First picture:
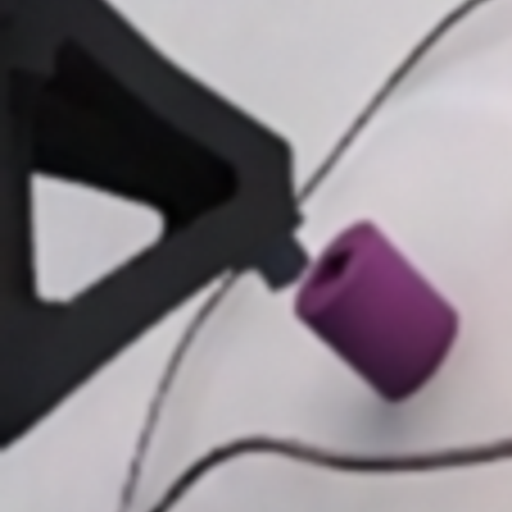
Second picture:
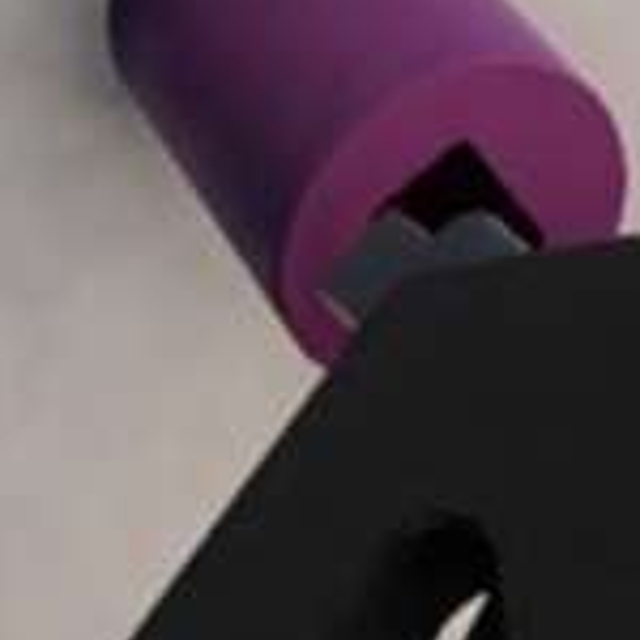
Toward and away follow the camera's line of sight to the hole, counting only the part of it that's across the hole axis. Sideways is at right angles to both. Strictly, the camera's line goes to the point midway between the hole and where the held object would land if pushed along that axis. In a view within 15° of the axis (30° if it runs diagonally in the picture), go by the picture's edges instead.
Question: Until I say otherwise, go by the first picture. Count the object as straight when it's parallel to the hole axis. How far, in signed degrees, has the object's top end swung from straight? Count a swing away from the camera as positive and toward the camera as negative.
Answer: +4.9°
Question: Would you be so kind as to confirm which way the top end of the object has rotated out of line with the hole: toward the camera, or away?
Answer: Away
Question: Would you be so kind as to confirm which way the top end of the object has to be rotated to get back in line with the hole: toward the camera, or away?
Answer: Toward
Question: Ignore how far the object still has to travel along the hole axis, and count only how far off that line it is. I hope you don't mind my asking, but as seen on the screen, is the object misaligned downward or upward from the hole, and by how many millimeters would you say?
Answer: Downward, 5.8 mm
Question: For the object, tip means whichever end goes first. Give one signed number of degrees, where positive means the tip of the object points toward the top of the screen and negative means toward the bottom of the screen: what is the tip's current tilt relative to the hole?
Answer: -7.4
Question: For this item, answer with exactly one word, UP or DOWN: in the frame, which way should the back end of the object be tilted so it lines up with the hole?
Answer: DOWN
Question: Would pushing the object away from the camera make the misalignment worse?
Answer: Yes
